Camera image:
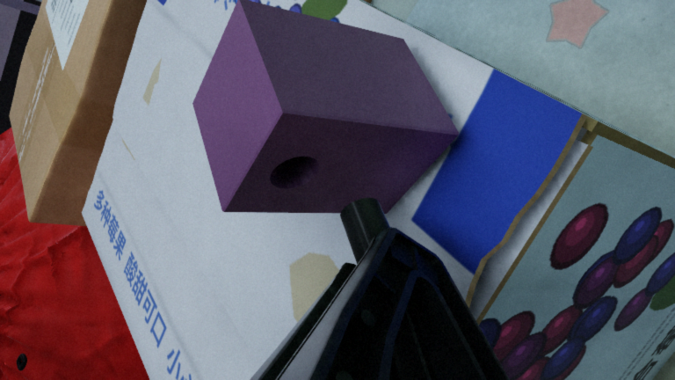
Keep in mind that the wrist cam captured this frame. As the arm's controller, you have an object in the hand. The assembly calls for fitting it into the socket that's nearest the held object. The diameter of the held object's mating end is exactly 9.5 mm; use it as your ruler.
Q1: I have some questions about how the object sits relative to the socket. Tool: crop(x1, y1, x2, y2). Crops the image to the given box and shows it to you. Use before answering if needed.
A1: crop(210, 80, 440, 310)
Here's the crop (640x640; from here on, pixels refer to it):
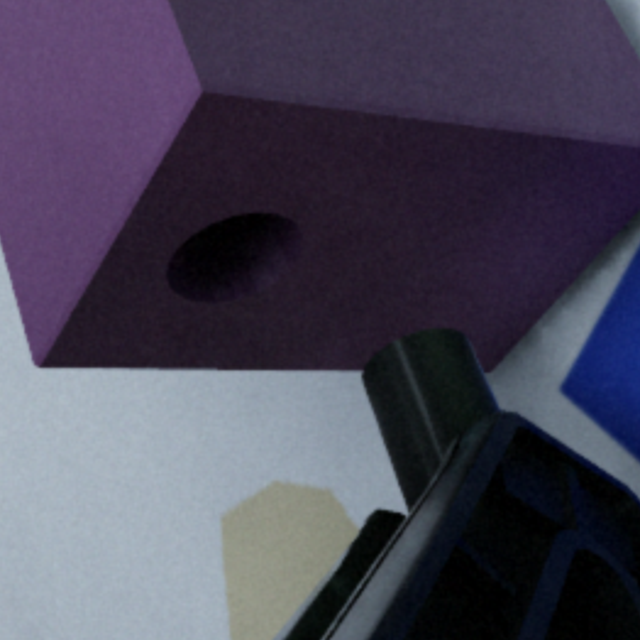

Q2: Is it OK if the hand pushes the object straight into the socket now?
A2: Not yet. Move the object 10 mm left and 7 mm toward the camera. Then guide it straight in.
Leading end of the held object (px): (415, 361)
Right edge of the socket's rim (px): (302, 232)
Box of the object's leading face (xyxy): [361, 327, 469, 393]
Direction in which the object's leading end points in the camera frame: [-0.31, -0.80, 0.51]
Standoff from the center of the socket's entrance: 10 mm
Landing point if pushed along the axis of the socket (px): (372, 259)
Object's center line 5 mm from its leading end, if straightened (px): (438, 414)
